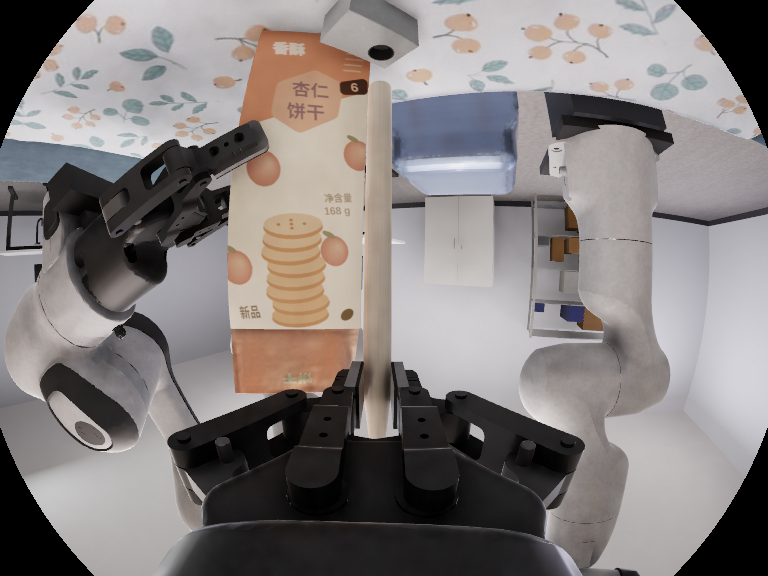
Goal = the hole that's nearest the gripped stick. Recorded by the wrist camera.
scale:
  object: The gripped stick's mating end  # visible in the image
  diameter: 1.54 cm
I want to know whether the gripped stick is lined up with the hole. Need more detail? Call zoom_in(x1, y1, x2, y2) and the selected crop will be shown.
zoom_in(310, 20, 460, 170)
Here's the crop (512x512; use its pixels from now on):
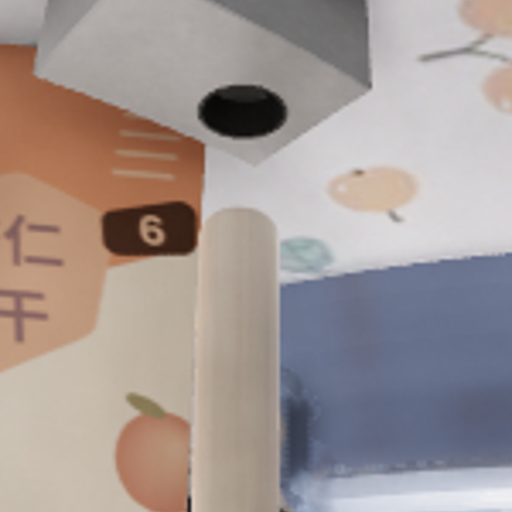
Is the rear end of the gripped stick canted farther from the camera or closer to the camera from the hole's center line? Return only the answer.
Closer
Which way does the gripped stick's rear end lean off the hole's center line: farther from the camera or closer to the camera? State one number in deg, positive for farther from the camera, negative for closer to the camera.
-6
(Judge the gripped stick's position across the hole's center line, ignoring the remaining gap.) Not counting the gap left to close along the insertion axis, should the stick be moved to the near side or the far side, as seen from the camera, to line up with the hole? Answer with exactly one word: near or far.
far
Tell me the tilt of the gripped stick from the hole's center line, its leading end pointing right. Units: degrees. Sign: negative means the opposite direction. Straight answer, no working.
-1
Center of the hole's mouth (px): (242, 112)
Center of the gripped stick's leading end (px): (239, 221)
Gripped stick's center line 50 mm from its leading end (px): (235, 426)
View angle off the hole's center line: 47°
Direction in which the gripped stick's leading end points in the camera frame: [0.01, -1.00, 0.02]
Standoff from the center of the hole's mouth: 34.7 mm
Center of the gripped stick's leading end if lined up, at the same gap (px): (238, 231)
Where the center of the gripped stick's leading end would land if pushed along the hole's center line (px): (244, 101)
